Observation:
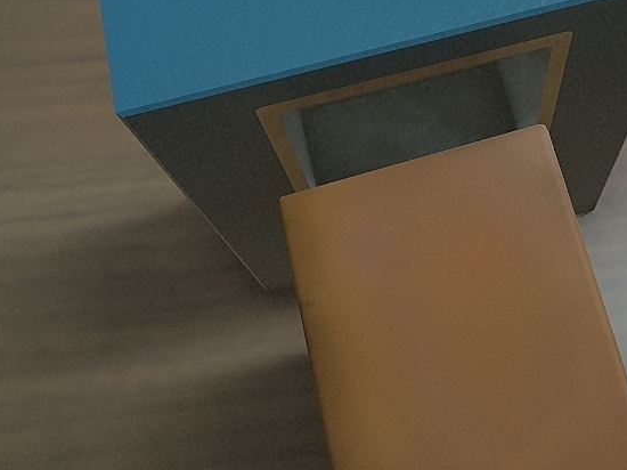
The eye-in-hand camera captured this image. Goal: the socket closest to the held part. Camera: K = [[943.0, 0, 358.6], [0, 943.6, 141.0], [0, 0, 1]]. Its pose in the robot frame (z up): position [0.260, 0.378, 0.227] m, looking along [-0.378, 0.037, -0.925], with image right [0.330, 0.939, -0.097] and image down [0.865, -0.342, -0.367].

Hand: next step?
Turn the held part 6.2 deg clockwise, as seen from its back end. Shift the held part 1.2 mm right and 2.7 mm to the far side. Then push it straight in.
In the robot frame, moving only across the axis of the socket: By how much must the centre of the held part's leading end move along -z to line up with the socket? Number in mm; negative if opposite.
2.6
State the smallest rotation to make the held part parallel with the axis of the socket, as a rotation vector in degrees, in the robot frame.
[0, 0, 0]
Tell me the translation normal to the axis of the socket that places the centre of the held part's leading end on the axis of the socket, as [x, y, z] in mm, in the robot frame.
[0.2, 1.4, -2.6]
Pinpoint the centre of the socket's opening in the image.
(420, 142)
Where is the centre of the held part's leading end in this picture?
(430, 205)
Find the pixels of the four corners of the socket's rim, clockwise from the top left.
(277, 113), (552, 45), (528, 164), (322, 215)
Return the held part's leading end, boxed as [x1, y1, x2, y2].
[275, 119, 549, 267]
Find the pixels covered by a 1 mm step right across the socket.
5.8
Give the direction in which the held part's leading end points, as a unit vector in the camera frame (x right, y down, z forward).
[-0.22, -0.90, 0.38]
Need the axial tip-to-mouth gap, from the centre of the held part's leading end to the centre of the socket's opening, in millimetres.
12.2 mm
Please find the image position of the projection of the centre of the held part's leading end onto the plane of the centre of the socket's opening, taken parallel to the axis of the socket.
(412, 139)
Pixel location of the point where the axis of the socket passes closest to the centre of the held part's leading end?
(438, 207)
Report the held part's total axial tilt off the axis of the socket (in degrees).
0.4 deg
